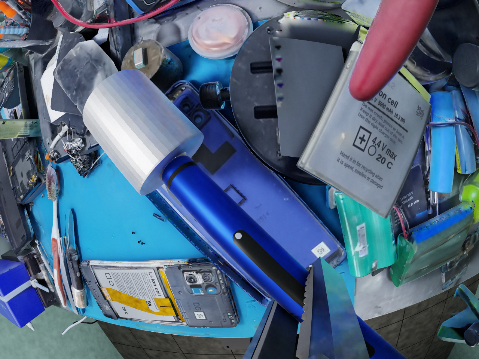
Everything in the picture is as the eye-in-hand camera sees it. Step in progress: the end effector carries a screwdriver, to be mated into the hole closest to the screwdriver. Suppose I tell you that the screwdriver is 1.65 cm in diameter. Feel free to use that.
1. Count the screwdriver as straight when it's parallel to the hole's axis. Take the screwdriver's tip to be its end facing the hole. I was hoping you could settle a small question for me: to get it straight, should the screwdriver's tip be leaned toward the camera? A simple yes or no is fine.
Yes
